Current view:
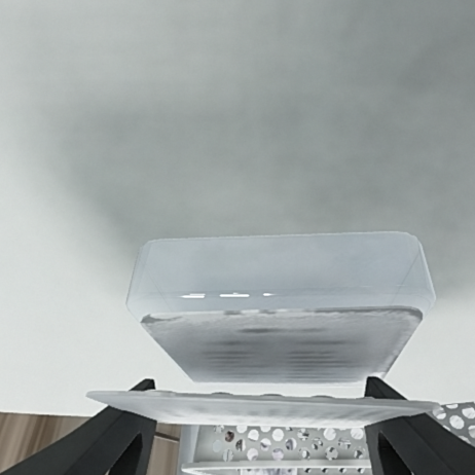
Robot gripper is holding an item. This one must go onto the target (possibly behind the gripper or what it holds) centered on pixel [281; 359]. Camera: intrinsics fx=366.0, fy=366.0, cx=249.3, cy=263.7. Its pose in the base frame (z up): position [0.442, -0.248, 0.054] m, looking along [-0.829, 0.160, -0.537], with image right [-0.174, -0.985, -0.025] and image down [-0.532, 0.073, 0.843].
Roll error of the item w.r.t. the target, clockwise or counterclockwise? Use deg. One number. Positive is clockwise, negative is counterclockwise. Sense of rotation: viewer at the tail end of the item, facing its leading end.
6.6
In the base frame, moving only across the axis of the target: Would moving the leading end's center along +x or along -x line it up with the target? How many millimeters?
-x, 8.4 mm
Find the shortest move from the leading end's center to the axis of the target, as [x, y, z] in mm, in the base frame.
[-8.4, -5.4, 0.0]
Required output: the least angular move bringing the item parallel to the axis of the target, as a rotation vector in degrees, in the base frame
[1, 5, 0]
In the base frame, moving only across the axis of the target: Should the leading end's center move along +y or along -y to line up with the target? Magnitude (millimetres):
-y, 5.4 mm
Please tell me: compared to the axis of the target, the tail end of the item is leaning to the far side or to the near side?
Far side
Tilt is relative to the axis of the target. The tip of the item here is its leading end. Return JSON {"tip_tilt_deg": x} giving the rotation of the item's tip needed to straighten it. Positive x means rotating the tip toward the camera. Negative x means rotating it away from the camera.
{"tip_tilt_deg": -5.0}
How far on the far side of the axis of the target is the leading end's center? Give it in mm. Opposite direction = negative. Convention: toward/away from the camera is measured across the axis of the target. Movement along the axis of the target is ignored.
-7.7
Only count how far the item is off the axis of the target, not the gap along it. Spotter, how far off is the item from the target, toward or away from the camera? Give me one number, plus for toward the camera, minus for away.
+7.7 mm
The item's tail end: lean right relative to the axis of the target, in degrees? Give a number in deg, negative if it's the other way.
-0.5
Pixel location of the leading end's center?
(258, 403)
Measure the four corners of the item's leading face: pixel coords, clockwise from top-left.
(132, 384), (389, 392), (339, 415), (176, 410)
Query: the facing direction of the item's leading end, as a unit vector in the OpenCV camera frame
[0.03, -0.89, 0.46]
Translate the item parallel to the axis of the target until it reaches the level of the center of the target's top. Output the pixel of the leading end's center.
(259, 350)
